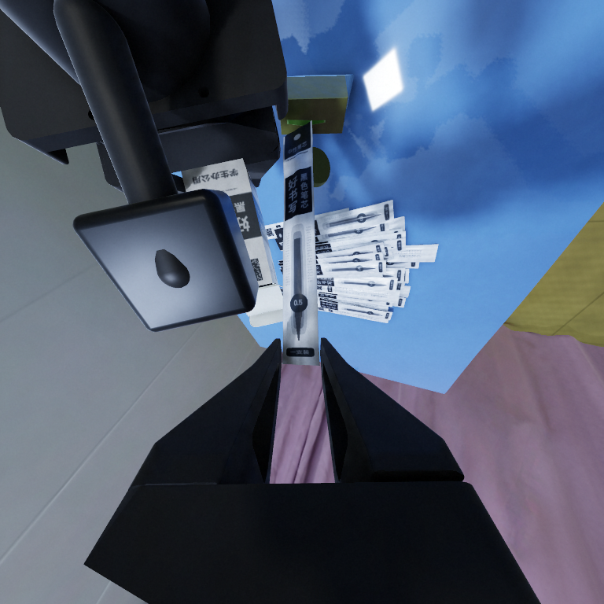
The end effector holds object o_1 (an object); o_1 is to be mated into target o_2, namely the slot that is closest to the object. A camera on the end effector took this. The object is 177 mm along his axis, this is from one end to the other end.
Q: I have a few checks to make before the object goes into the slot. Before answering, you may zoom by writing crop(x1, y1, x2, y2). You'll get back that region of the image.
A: crop(230, 110, 390, 270)
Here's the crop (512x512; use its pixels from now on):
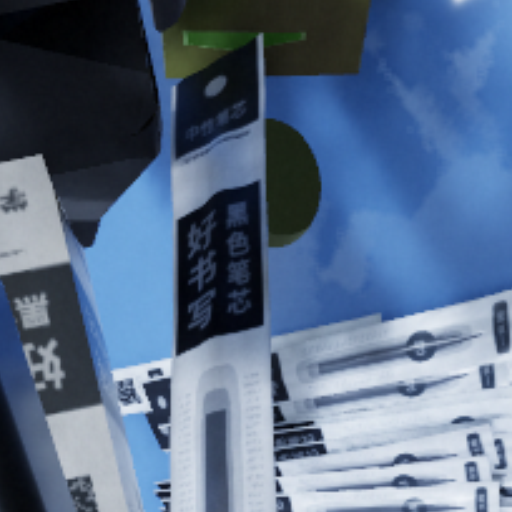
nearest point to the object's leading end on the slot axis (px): [245, 60]
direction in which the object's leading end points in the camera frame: [-0.01, -0.98, 0.21]

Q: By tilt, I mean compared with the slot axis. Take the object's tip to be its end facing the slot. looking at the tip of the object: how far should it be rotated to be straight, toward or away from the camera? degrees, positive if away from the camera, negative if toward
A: +5.9°

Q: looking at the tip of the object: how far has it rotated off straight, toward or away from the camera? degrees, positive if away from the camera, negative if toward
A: -5.9°
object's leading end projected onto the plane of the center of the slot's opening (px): [215, 42]
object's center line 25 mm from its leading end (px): [216, 144]
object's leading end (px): [215, 61]
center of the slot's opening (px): [244, 41]
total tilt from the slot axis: 5.9°
